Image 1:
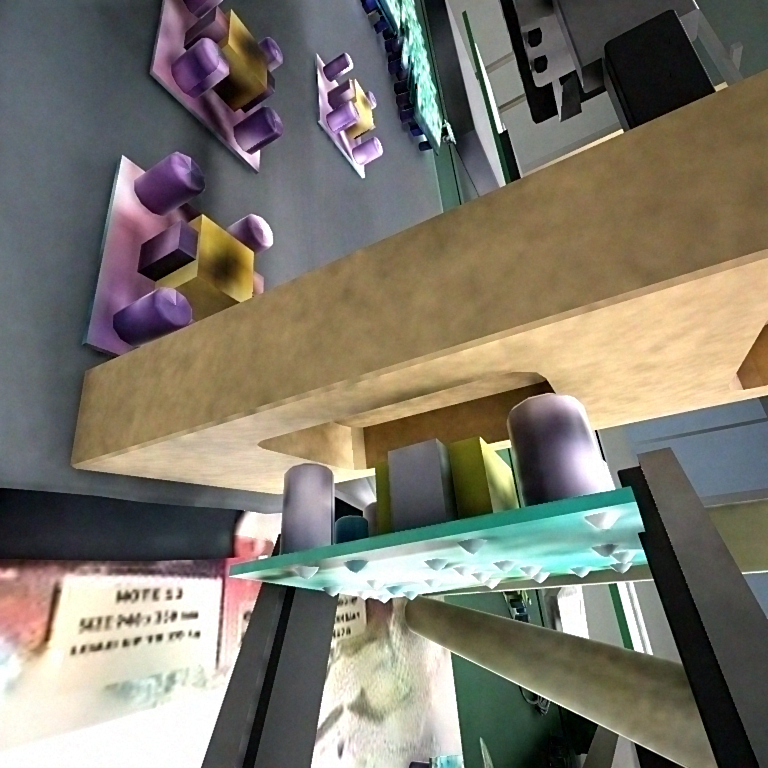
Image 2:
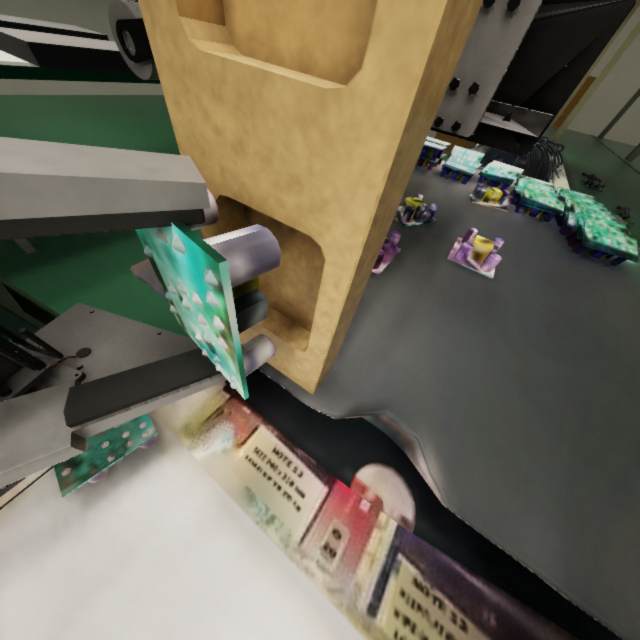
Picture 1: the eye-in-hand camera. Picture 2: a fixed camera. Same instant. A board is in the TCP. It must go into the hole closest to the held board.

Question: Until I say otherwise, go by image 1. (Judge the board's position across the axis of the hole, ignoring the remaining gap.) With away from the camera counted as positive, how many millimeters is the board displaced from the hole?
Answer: -5 mm

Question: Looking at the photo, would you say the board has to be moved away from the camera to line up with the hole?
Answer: Yes

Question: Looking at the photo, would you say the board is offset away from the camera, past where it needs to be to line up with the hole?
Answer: No

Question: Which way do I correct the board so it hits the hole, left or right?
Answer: left

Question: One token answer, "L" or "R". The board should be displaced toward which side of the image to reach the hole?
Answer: L

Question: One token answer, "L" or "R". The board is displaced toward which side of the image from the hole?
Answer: R

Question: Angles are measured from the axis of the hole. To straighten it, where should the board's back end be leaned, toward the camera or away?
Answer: It should be leaned away from the camera.
